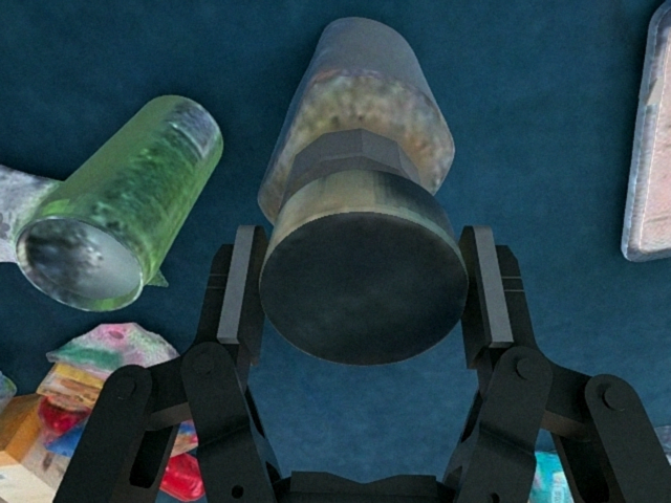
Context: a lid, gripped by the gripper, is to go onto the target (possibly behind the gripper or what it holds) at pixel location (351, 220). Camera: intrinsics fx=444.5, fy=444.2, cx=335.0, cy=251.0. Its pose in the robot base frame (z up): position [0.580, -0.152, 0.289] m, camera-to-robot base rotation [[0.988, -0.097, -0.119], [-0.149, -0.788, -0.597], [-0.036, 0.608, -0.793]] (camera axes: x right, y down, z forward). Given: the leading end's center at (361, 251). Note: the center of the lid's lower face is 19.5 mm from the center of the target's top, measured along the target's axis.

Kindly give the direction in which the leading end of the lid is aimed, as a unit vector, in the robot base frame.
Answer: [0.00, -0.02, -1.00]

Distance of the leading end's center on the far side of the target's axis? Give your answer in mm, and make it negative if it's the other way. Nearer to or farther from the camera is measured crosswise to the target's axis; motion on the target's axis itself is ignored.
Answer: -0.4

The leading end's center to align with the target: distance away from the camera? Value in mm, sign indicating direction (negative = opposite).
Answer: 0.4

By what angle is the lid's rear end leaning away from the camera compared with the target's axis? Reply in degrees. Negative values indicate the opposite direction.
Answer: -1

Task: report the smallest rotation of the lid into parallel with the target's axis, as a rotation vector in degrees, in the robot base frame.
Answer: [1, 0, 0]

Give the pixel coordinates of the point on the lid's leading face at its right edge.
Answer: (453, 250)

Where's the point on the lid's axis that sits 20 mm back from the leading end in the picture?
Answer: (362, 290)

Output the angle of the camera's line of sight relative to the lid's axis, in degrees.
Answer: 36°

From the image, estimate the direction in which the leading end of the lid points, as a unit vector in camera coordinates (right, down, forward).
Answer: [0.04, -0.59, 0.80]

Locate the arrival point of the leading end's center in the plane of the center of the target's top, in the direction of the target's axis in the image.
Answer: (361, 219)

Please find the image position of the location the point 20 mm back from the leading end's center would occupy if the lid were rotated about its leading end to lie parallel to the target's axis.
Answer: (362, 291)
